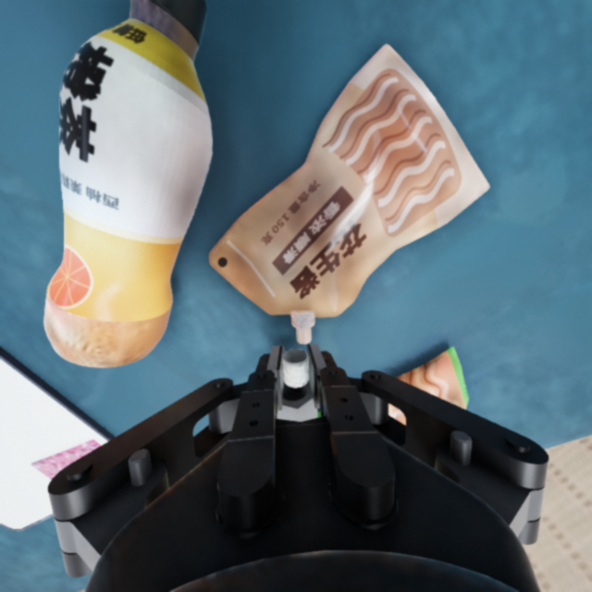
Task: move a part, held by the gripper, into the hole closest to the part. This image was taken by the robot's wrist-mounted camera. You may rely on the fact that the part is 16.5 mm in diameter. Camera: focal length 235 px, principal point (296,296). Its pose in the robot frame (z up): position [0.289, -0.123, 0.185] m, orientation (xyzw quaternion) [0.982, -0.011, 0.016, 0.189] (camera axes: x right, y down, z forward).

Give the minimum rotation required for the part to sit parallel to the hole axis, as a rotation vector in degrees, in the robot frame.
[-2, 0, 1]

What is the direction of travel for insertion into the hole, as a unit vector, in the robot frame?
[0.03, -1.00, 0.00]

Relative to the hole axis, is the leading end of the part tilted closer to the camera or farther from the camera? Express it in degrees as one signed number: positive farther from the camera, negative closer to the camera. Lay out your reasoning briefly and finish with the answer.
Leading end at (296,379)
10 mm back along its center line: (295,367)
If it were straight, that would be at (295,367)
The difference has a component of 0.3 px closer to the camera
At about 1.03 px/mm, that's 0.3 / 1.03 = 0.3 mm
Its rear end leans asin(0.3 / 10) = 2° that way, so its leading end points farther from the camera
Final answer: 2

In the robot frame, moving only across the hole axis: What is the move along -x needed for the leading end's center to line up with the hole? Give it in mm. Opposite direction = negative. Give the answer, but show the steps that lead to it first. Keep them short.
Move right ≈ -2.4 mm, along [1.00, 0.03, -0.01]
Move farther from the camera ≈ -1.7 mm, along [-0.01, 0.00, -1.00]
x: -2.4 × 1.0 + -1.7 × -0.01 = -2.4 mm
Final answer: 2.4

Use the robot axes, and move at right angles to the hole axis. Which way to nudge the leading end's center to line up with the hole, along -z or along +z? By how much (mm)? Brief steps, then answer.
Move right ≈ -2.4 mm, along [1.00, 0.03, -0.01]
Move farther from the camera ≈ -1.7 mm, along [-0.01, 0.00, -1.00]
z: -2.4 × -0.01 + -1.7 × -1.0 = 1.7 mm
Final answer: 1.7 mm +z

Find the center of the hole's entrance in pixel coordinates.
(293,389)

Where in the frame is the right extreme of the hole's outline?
(307,388)

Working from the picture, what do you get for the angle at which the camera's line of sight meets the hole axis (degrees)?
47

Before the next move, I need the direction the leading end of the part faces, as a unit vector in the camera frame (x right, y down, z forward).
[0.03, 0.92, 0.40]

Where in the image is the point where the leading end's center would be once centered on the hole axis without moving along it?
(292,381)

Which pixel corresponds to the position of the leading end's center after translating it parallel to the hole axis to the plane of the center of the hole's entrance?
(296,387)
